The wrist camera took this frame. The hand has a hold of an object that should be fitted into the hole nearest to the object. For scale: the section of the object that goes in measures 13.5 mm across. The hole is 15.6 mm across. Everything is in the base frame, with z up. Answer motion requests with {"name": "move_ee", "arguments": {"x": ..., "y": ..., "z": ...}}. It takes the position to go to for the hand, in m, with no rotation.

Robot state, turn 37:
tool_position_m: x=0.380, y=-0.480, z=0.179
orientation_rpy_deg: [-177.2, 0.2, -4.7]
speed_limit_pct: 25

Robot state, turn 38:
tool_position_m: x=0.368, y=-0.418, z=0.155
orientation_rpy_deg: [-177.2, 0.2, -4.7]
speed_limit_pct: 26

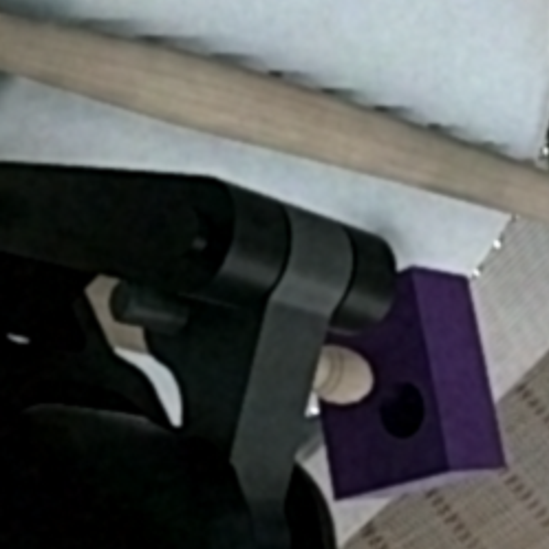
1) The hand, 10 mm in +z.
{"name": "move_ee", "arguments": {"x": 0.368, "y": -0.418, "z": 0.165}}
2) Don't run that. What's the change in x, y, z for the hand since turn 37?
x=-0.012, y=0.062, z=-0.024
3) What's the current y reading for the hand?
-0.418
